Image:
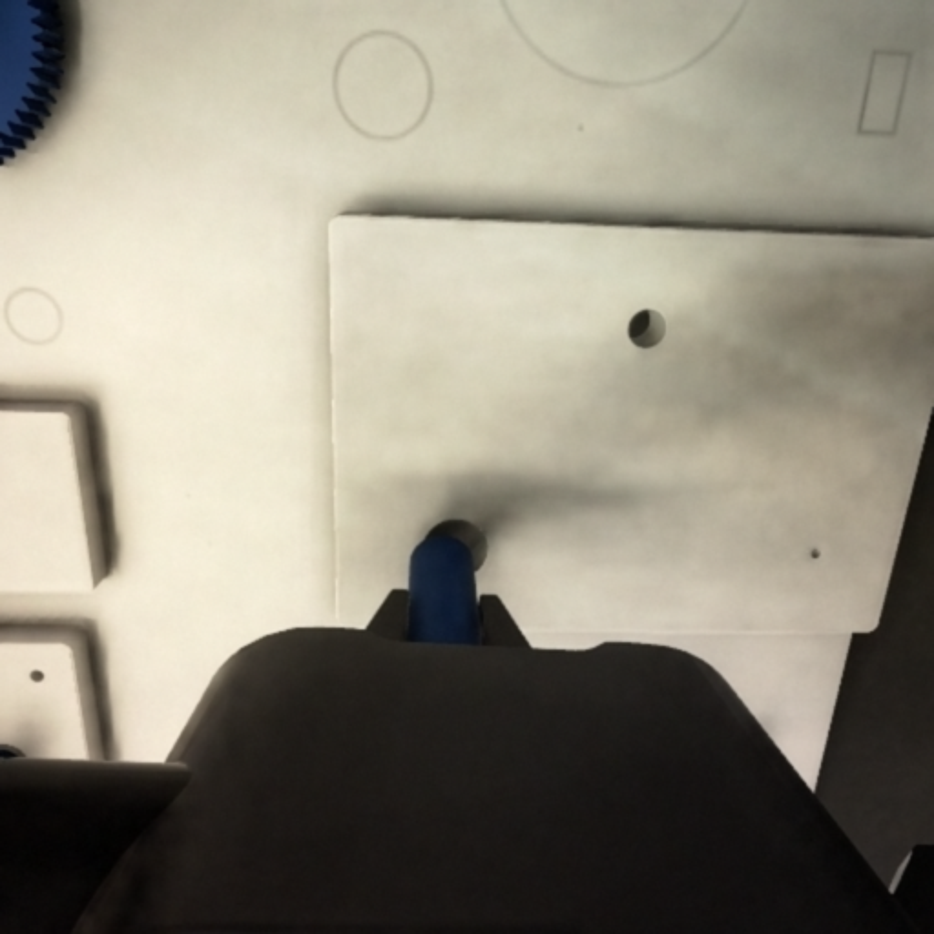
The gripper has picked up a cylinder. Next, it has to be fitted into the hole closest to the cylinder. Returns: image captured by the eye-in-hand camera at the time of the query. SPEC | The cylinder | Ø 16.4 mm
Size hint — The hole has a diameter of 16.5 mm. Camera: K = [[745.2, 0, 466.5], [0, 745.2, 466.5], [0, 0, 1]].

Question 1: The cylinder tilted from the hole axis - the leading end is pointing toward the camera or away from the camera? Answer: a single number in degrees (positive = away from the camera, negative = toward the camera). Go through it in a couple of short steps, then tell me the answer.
If it were straight, the cylinder would be seen about 27° from end-on
It's seen about 33° from end-on
Its back end leans 33 - 27 = 6° away from the camera, so its leading end points toward the camera
Answer: -6

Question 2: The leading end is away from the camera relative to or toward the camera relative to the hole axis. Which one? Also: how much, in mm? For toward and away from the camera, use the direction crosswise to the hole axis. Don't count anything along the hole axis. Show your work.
Leading end at (441, 562), hole at (455, 549)
Gap along the axis ≈ 3.2 mm
Pushed straight in, it lands at (441, 556)
Its miss has a component of 6.3 px away from the camera
Scale that way ≈ 3.48 px/mm
Offset = 6.3 / 3.48 = 1.8 mm
Answer: away, 1.8 mm

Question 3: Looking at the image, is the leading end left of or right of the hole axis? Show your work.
Leading end at (441, 562), hole at (455, 549)
Gap along the axis ≈ 3.2 mm
Pushed straight in, it lands at (441, 556)
Its miss has a component of 14.3 px left
Scale that way ≈ 3.85 px/mm
Offset = 14.3 / 3.85 = 3.7 mm
Answer: left

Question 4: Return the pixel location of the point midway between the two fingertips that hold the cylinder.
(437, 607)

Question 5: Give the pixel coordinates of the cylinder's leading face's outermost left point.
(409, 564)

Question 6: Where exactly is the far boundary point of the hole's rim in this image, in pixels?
(456, 578)

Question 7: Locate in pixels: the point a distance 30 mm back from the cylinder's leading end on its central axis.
(443, 636)

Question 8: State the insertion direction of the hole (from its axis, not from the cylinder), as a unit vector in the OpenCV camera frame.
[-0.05, -0.33, 0.94]

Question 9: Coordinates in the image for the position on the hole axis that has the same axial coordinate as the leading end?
(455, 555)

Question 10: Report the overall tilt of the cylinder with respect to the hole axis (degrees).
6°
